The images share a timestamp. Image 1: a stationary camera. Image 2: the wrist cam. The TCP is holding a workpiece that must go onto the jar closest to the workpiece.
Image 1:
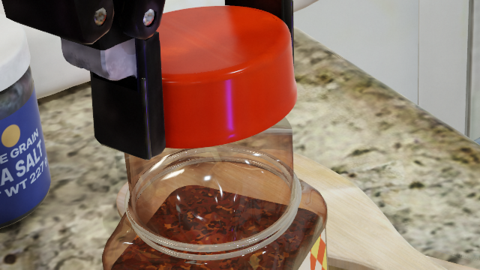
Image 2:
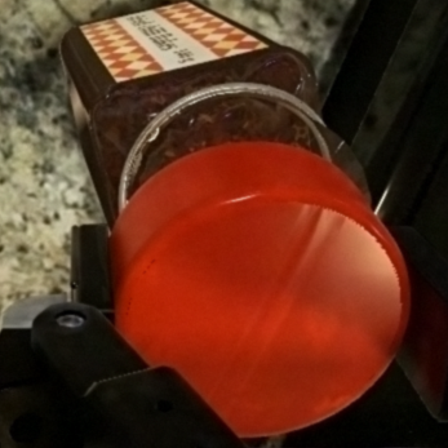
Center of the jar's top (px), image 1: [207, 138]
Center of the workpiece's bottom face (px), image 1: [204, 106]
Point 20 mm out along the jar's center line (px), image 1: [202, 80]
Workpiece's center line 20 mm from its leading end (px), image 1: [196, 44]
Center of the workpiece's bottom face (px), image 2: [239, 264]
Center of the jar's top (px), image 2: [258, 227]
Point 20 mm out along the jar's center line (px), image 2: [291, 267]
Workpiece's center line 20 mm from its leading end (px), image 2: [260, 320]
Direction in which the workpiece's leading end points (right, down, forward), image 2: [-0.03, -0.41, 0.91]
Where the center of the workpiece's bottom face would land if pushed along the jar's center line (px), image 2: [230, 251]
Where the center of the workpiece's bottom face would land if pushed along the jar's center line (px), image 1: [205, 123]

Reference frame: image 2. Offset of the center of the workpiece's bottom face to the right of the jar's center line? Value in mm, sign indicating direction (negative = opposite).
-6

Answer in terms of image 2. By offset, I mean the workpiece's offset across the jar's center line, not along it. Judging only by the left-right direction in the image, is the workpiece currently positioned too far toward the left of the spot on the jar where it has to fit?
Yes

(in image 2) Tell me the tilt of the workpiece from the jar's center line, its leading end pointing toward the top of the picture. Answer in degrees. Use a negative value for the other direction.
6

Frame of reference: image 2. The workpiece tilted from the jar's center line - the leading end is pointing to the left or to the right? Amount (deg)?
Right, 5 degrees

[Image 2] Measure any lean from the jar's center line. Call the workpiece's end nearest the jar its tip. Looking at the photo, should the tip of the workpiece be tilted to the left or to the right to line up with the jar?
To the left.

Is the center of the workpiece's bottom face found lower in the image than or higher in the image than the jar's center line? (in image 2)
Lower

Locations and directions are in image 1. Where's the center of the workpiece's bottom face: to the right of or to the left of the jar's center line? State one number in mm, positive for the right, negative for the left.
0

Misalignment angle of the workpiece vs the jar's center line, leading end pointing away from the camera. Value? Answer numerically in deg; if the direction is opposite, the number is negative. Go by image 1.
-8

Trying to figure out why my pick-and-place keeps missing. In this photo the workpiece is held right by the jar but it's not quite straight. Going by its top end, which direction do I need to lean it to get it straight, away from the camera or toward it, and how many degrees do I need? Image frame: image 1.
Toward the camera, 8°
